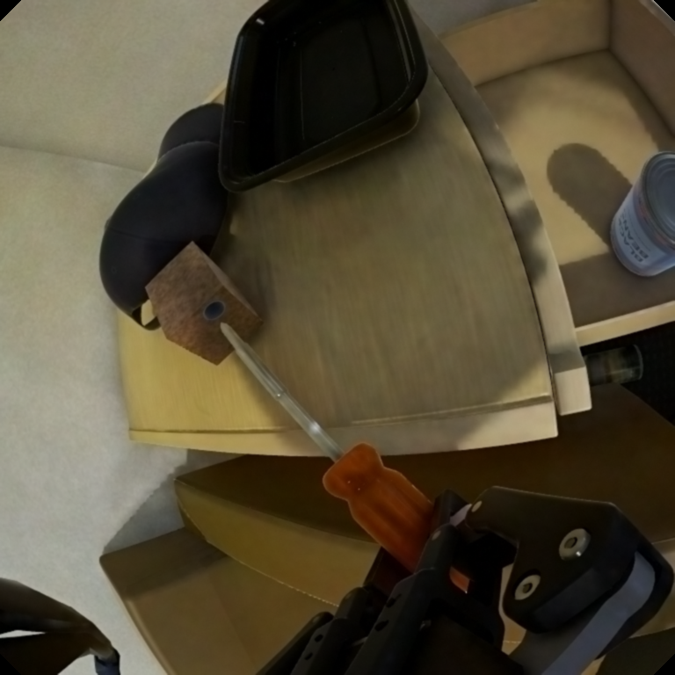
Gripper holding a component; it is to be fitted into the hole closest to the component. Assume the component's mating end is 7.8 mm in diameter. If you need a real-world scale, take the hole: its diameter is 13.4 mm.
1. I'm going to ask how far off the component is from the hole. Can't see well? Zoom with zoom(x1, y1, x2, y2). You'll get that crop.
zoom(170, 270, 270, 370)
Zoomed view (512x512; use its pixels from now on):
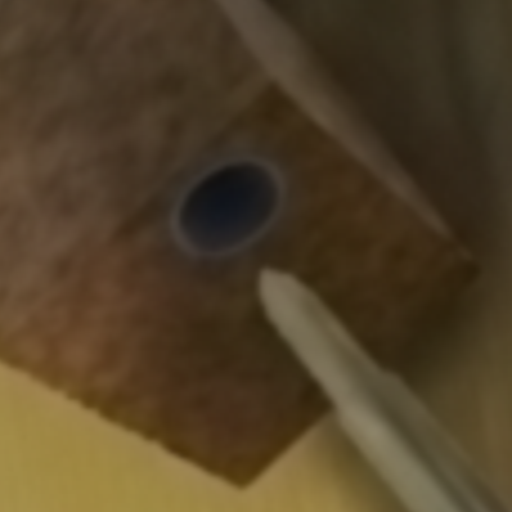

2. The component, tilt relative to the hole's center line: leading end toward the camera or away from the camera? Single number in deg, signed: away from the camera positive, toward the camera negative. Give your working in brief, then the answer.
If it were straight, the component would be seen about 50° from end-on
It's seen about 52° from end-on
Its back end leans 52 - 50 = 2° away from the camera, so its leading end points toward the camera
=> -2

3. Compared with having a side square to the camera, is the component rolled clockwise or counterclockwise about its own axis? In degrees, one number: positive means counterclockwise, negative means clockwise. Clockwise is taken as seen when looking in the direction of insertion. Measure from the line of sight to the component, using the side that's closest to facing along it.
24

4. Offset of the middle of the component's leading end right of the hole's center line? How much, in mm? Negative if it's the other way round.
-0.5

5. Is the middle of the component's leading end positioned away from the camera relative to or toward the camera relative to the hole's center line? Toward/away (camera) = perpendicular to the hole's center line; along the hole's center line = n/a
toward

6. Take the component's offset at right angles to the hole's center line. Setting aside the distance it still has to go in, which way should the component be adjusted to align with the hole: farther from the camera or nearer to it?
Farther
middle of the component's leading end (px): (264, 271)
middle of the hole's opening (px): (228, 208)
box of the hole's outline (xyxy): [178, 163, 278, 251]
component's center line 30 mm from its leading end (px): (412, 452)
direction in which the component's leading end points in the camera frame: [-0.68, -0.63, 0.37]
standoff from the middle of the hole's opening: 15.9 mm
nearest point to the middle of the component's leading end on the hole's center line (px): (284, 294)
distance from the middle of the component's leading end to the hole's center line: 5.3 mm
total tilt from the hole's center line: 5 degrees
